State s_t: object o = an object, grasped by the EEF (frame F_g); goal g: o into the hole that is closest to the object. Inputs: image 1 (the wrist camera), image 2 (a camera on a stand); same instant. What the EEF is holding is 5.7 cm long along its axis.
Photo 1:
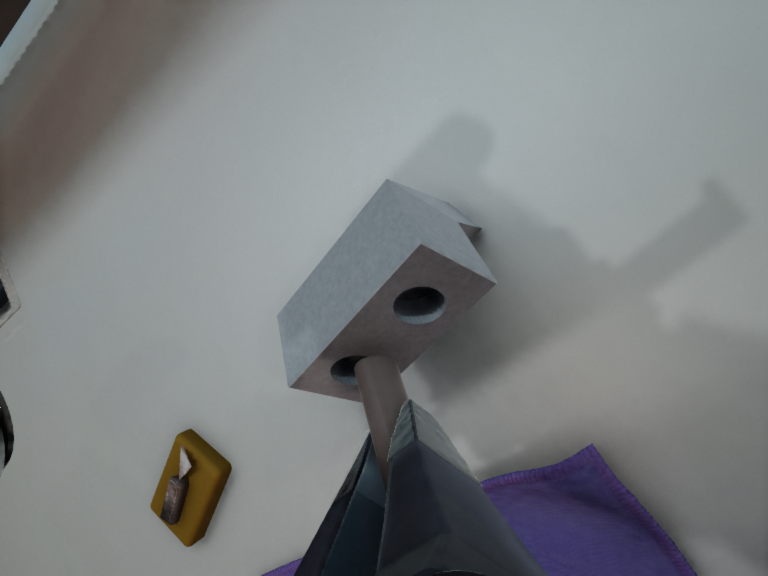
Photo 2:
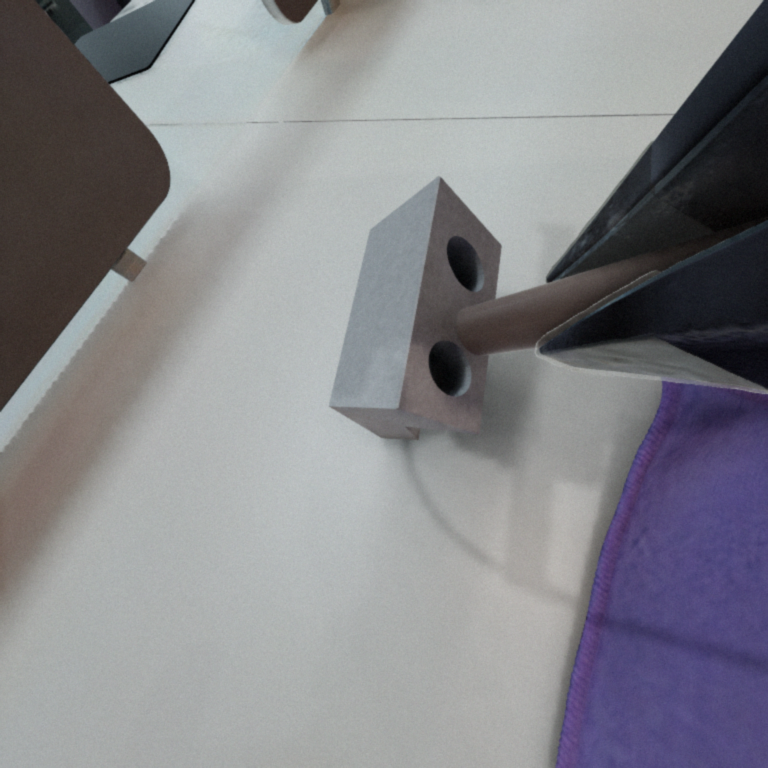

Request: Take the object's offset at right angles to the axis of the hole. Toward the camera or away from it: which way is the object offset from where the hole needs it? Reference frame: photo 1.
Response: Toward
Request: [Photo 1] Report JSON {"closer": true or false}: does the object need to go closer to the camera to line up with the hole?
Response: {"closer": false}
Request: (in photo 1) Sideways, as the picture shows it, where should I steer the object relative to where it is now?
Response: Further left
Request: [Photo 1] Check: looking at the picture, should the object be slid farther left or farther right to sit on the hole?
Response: Farther left
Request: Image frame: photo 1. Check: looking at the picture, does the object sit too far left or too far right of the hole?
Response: Too far right
